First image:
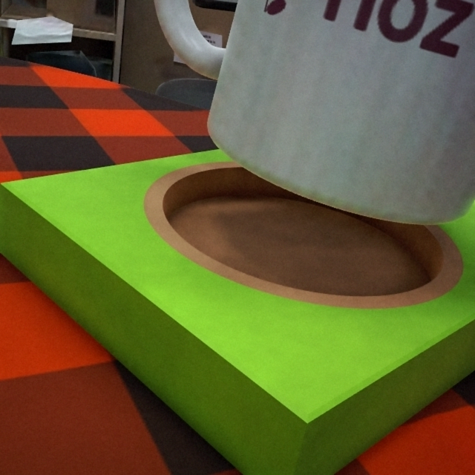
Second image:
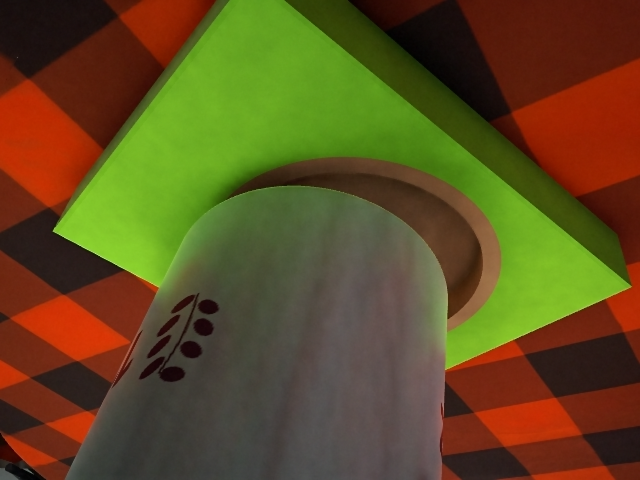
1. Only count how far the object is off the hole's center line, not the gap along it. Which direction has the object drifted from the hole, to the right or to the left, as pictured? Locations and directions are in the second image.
It has drifted to the left.
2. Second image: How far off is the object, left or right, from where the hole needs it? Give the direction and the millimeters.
11.6 mm left
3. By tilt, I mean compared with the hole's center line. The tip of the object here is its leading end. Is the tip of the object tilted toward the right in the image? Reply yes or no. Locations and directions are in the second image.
yes
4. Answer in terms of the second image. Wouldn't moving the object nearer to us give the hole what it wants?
No
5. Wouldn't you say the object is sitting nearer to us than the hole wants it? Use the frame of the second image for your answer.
Yes
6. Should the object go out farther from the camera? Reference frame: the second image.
Yes
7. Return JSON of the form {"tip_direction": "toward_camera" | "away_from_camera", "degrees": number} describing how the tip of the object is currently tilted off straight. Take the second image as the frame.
{"tip_direction": "away_from_camera", "degrees": 5}
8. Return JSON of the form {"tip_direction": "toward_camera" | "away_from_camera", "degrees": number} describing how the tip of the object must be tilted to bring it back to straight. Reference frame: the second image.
{"tip_direction": "toward_camera", "degrees": 5}
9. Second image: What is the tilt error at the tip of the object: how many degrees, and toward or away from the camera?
5° away from the camera
